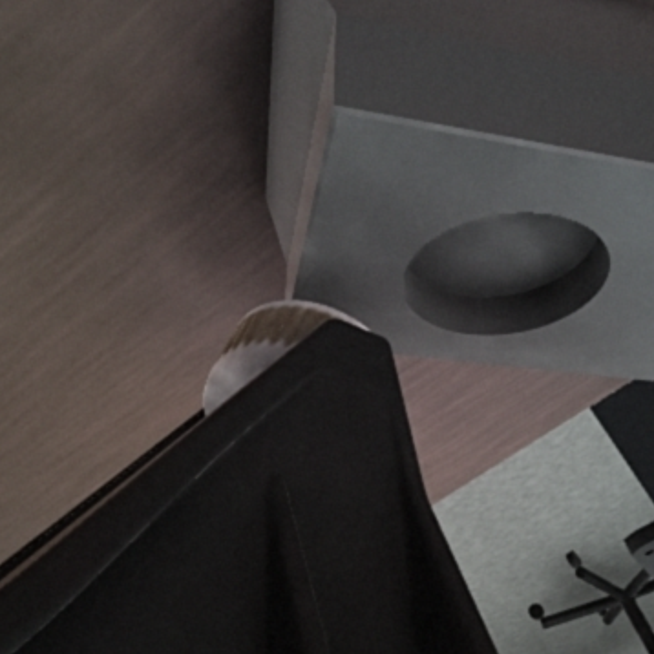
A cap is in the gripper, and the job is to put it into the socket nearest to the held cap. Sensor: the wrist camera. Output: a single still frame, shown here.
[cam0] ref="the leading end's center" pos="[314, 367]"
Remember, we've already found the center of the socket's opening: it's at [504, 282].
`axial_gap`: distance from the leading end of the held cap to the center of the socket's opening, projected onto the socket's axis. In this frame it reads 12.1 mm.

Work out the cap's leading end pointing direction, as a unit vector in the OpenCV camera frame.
[0.23, -0.67, 0.71]
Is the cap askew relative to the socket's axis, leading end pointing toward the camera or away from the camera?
away
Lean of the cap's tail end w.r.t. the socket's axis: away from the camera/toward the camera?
toward
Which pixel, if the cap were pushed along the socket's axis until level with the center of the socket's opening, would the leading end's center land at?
[316, 310]
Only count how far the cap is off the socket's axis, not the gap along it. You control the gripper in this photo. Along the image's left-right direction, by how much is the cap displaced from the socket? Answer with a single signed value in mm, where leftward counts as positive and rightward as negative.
+34 mm
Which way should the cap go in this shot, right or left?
It should go right.
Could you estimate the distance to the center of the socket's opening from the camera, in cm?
12.0 cm
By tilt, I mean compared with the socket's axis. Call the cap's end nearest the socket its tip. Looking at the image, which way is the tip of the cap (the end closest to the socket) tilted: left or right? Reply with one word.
right
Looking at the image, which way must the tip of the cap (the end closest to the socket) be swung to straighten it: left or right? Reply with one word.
left
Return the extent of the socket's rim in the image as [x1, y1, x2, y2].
[402, 212, 610, 335]
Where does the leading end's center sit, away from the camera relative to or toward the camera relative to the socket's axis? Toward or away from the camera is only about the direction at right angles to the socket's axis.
away
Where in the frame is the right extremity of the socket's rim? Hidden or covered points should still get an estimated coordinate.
[607, 276]
